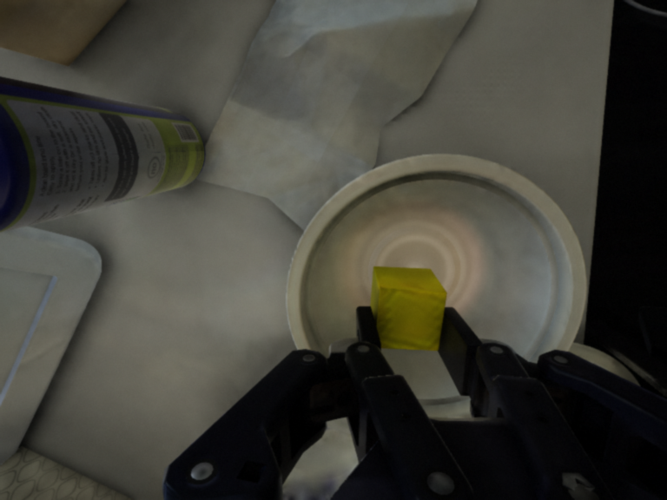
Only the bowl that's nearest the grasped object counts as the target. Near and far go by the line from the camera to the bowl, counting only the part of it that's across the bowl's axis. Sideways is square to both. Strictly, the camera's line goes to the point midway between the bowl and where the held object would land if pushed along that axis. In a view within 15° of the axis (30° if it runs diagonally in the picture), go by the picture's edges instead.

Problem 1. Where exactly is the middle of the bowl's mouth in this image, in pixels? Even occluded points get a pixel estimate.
(432, 305)
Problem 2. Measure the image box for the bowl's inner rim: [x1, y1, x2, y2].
[301, 171, 569, 415]
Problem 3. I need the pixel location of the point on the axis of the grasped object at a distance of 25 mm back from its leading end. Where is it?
(408, 316)
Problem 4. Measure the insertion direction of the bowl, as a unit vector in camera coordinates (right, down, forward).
[0.05, -0.28, 0.96]
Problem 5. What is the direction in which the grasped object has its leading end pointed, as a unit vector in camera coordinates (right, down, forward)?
[0.01, -0.30, 0.95]
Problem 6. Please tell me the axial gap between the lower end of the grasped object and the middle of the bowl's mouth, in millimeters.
2.8 mm
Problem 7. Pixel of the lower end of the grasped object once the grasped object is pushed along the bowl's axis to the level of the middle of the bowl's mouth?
(398, 291)
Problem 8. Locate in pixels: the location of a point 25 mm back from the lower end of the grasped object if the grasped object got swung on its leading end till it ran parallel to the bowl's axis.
(406, 315)
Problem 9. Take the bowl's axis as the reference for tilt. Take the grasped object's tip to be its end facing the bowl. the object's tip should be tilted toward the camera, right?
no
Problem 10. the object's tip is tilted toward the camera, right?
yes
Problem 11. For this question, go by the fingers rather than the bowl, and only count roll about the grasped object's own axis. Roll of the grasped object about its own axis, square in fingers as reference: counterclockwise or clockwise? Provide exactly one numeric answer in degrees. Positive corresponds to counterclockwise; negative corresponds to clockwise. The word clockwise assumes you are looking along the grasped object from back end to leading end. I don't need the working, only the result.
-2
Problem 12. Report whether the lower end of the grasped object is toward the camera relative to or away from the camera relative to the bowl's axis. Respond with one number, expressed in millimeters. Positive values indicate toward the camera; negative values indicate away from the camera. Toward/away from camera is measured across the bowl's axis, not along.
14.5
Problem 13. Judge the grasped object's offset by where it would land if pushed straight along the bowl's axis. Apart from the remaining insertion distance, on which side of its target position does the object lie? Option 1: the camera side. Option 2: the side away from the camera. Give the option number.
1
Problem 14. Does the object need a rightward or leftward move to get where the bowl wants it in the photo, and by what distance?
Rightward, 13.3 mm
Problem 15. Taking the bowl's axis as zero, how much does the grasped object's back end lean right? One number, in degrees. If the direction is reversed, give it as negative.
1
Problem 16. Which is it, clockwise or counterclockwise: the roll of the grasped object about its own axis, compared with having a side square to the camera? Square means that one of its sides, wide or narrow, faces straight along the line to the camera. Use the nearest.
Clockwise
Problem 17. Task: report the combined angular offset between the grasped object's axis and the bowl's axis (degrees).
2°
